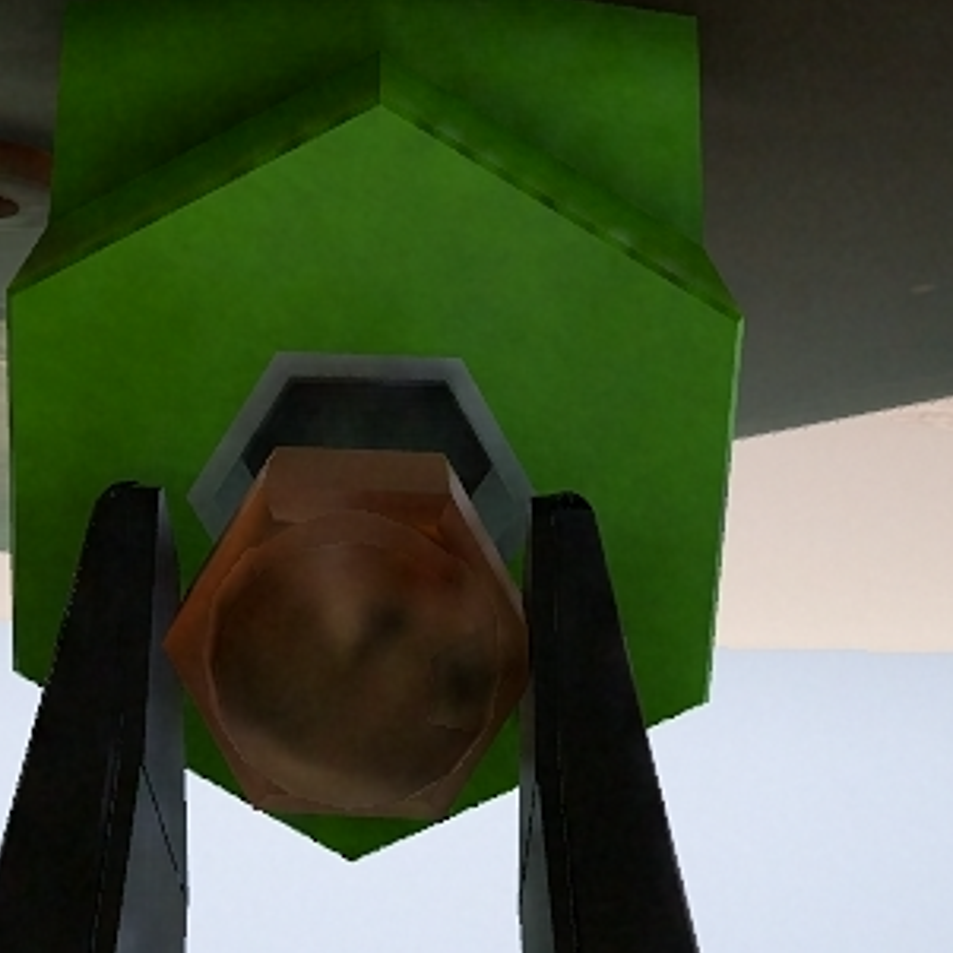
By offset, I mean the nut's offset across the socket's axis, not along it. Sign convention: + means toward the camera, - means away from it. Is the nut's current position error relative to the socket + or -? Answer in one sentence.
The error is +.

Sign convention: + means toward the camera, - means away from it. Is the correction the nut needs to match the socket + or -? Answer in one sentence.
The correction is -.

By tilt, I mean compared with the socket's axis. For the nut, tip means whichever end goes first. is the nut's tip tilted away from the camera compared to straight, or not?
yes

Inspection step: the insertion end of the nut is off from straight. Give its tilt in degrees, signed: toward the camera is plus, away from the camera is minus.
-13°
